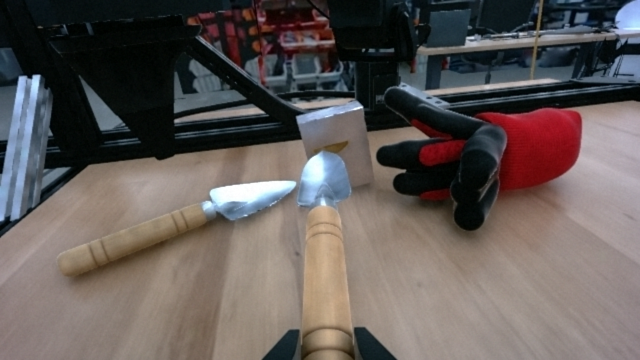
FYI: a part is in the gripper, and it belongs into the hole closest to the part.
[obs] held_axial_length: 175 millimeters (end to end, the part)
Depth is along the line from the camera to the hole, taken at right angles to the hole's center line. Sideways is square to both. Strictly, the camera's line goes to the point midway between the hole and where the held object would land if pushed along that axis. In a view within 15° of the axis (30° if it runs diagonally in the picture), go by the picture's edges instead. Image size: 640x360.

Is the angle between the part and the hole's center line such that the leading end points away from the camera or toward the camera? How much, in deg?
Toward, 1°
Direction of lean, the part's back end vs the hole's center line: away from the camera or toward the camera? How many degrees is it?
Away, 1°
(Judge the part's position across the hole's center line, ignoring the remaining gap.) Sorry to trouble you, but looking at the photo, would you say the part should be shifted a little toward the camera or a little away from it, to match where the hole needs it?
away
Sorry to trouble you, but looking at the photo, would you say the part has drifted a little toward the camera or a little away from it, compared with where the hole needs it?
toward
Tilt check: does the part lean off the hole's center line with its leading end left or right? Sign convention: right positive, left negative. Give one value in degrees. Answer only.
8
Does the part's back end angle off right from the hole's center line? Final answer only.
No
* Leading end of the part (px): [322, 150]
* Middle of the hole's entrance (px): [331, 149]
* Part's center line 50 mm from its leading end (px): [323, 187]
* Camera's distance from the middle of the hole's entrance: 25.4 cm
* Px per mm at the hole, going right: 1.3
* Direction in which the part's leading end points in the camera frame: [0.00, -0.51, 0.86]
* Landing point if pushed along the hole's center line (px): [319, 142]
